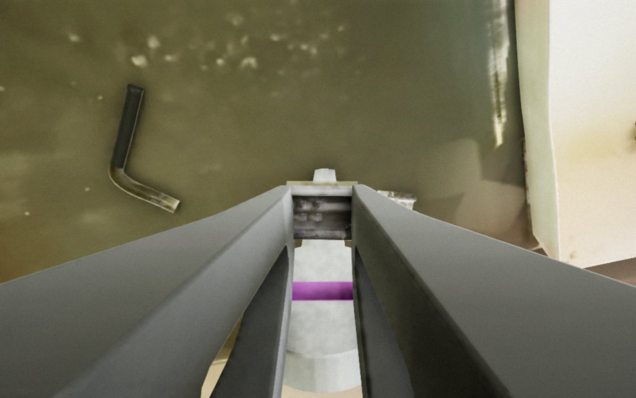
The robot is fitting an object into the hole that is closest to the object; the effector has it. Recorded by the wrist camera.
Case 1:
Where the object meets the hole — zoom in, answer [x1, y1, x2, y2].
[230, 180, 410, 360]
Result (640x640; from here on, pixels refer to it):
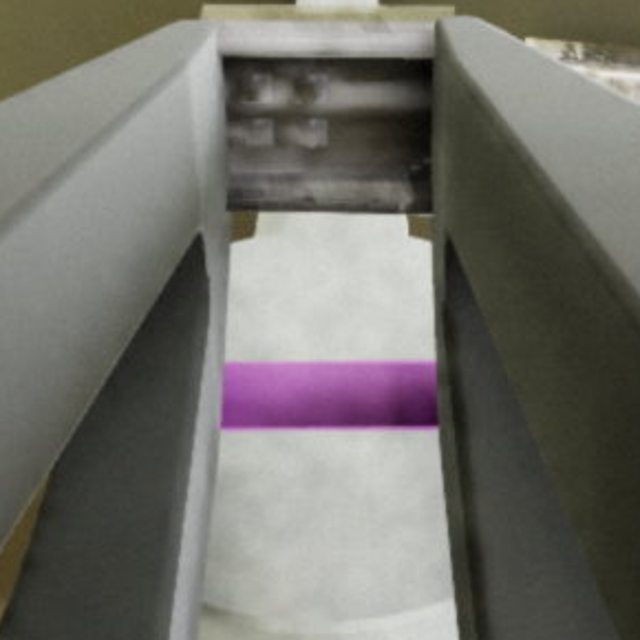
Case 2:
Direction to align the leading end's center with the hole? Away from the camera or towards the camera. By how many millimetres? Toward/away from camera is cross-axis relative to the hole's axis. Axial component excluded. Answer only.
Away, 2.3 mm
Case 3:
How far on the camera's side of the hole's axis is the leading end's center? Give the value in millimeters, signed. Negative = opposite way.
2.3
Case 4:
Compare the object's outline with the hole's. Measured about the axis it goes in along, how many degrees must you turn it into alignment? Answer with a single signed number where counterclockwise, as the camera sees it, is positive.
+2.6 degrees
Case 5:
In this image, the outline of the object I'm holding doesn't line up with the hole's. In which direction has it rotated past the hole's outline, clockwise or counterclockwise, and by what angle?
Clockwise, 2.6°.
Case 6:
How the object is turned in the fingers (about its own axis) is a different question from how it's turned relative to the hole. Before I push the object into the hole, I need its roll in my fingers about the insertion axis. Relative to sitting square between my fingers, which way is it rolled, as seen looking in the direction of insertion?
Clockwise
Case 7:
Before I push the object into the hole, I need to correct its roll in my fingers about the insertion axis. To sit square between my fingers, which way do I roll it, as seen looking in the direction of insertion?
Counterclockwise
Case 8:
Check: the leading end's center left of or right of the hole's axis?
Right
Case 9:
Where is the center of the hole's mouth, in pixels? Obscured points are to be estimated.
(327, 394)
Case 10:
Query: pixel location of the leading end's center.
(331, 202)
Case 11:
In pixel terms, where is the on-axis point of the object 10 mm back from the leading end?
(327, 67)
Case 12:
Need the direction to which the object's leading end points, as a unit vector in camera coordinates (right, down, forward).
[0.03, 0.86, 0.51]
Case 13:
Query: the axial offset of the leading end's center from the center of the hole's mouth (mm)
18.6 mm
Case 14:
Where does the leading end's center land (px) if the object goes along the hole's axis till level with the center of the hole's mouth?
(337, 417)
